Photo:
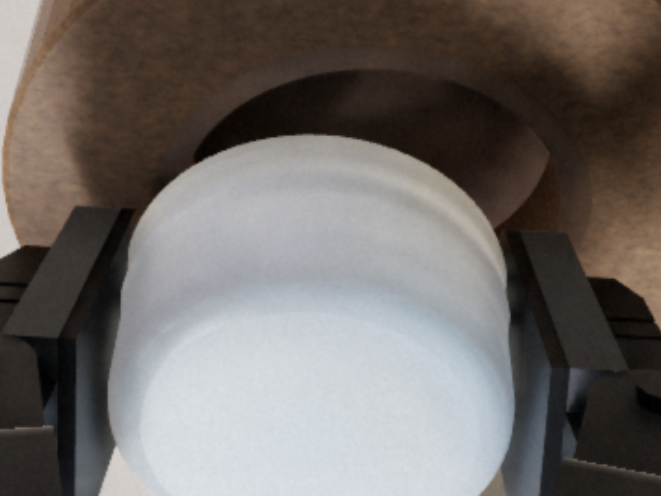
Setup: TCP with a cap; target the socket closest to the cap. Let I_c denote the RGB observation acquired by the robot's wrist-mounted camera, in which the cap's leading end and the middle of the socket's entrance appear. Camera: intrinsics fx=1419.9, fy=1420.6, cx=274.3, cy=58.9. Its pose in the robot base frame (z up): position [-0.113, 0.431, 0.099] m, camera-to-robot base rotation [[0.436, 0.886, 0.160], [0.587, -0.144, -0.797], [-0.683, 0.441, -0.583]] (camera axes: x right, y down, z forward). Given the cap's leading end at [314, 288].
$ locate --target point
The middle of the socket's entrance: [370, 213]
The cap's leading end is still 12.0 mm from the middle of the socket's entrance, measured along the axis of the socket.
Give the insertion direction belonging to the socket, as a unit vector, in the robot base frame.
[-0.43, -0.49, -0.76]
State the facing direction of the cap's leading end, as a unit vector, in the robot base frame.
[-0.32, -0.56, -0.76]
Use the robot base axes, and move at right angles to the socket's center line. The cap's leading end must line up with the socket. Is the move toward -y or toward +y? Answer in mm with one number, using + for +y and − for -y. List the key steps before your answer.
Move to the right ≈ 6.1 mm, along [0.44, 0.62, -0.65]
Move further from the camera ≈ 0.7 mm, along [0.79, -0.61, -0.06]
y: 6.1 × 0.62 + 0.7 × -0.61 = 3.4 mm
Final answer: 3.4
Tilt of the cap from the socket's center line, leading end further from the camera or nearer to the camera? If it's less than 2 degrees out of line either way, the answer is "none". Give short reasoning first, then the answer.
If it were straight, the cap would be seen about 49° from end-on
It's seen about 42° from end-on
Its back end leans 49 - 42 = 7° nearer to the camera, so its leading end points further from the camera
Final answer: further
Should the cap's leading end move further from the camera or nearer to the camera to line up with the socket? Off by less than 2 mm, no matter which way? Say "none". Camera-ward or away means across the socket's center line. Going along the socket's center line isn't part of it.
none
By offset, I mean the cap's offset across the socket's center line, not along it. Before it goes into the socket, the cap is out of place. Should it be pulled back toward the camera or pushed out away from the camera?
Pushed out
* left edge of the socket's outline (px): [181, 210]
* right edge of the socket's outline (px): [561, 216]
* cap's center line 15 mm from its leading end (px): [310, 390]
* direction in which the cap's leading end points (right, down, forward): [0.05, -0.54, 0.84]
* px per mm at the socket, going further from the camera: 6.1
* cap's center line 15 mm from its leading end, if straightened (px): [311, 403]
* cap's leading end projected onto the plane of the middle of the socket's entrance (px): [317, 207]
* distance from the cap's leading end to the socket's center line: 6.1 mm
